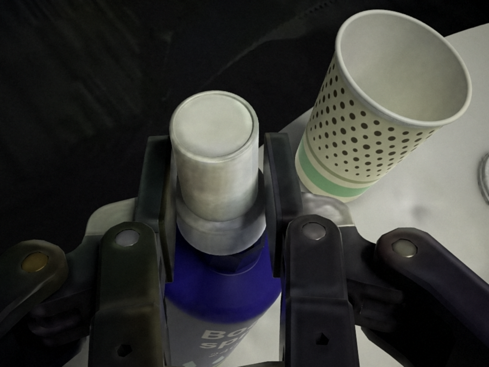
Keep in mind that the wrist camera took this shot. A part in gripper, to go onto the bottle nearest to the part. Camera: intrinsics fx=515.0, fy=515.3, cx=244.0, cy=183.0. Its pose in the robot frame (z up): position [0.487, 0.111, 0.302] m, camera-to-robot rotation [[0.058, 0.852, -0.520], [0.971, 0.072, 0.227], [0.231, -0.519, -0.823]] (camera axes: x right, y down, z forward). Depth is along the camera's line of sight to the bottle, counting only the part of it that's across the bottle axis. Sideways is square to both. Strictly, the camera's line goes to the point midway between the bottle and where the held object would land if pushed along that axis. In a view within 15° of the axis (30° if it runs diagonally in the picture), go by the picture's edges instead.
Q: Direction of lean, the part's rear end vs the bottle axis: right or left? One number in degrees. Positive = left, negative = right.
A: 12
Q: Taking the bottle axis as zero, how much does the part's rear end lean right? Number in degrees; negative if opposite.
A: -12
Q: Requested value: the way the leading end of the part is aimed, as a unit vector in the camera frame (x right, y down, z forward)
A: [0.00, 0.51, 0.86]
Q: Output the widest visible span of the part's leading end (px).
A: 91 px
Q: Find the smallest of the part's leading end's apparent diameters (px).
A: 81 px
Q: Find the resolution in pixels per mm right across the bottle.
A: 3.1
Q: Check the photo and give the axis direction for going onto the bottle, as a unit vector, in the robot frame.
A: [0.00, 0.00, -1.00]
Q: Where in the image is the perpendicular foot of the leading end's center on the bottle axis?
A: (238, 217)
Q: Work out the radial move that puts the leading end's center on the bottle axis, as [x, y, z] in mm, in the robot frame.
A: [1.0, 5.3, 0.0]
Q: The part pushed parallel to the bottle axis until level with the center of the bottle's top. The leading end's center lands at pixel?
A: (218, 222)
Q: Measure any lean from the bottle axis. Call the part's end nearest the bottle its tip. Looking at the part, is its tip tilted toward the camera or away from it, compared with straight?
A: away
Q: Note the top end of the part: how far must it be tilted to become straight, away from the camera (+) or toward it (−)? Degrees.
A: 6°
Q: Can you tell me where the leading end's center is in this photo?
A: (222, 213)
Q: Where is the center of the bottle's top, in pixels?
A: (234, 225)
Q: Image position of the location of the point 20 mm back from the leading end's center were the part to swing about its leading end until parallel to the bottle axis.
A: (236, 180)
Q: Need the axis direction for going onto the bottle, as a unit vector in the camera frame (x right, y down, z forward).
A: [-0.23, 0.52, 0.82]
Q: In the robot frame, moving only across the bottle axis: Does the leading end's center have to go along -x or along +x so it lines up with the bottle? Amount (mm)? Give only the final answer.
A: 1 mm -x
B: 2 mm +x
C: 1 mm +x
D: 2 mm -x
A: C
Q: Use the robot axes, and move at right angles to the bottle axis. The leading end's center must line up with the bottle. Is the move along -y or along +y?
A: +y
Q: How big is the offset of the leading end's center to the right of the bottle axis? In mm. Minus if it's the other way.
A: -5
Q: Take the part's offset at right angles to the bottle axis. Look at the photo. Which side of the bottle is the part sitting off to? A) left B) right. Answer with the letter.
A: A
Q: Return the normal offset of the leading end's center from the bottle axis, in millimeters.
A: 5 mm
